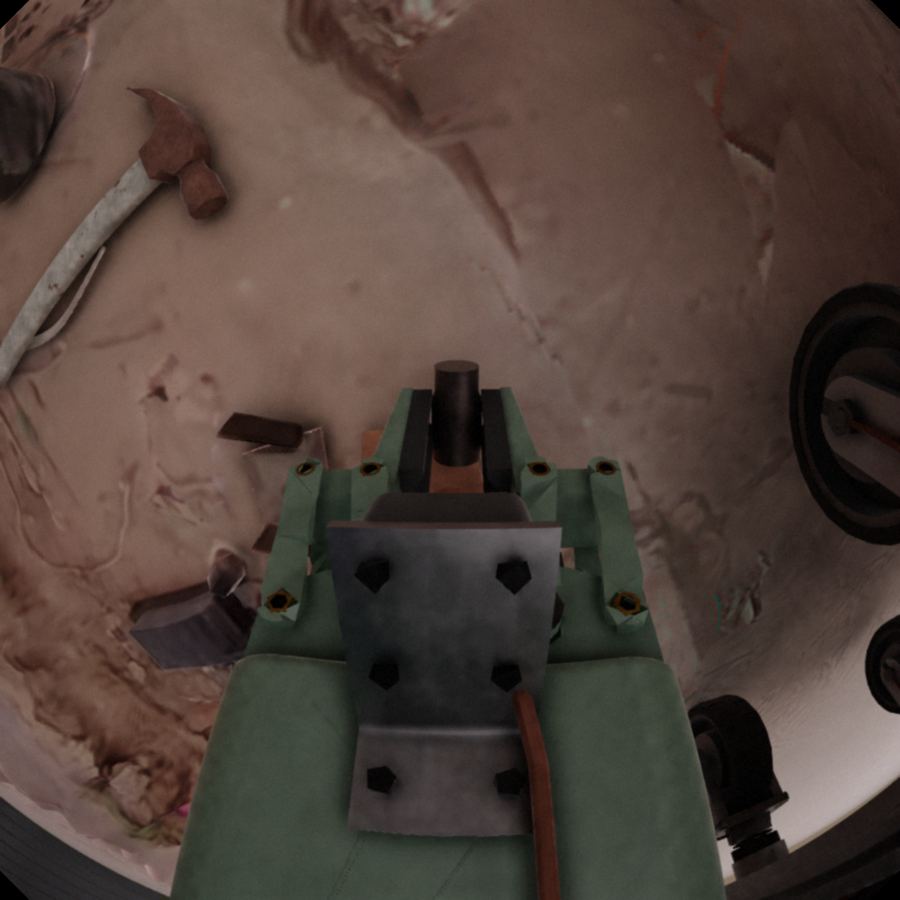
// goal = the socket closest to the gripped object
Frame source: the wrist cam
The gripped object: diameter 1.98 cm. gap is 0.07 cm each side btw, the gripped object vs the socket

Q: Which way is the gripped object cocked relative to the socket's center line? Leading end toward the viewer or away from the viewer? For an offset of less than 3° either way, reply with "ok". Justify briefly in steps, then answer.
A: If it were straight, the gripped object would be seen about 52° from end-on
It's seen about 62° from end-on
Its tail end leans 62 - 52 = 10° away from the viewer, so its leading end points toward the viewer
Answer: Toward
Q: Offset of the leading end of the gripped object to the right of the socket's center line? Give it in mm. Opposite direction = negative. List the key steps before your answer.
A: Leading end at [456, 455], socket at [450, 502]
Gap along the axis ≈ 29.5 mm
Pushed straight in, it lands at [455, 505]
Its miss has a component of 4.6 px to the right
Scale that way ≈ 2.18 px/mm
Offset = 4.6 / 2.18 = 2.1 mm
Answer: 2.1
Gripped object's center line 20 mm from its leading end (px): [456, 410]
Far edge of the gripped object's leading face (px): [456, 444]
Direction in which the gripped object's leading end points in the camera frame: [0.01, 0.89, 0.45]
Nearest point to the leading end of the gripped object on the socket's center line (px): [451, 452]
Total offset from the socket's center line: 2.8 mm
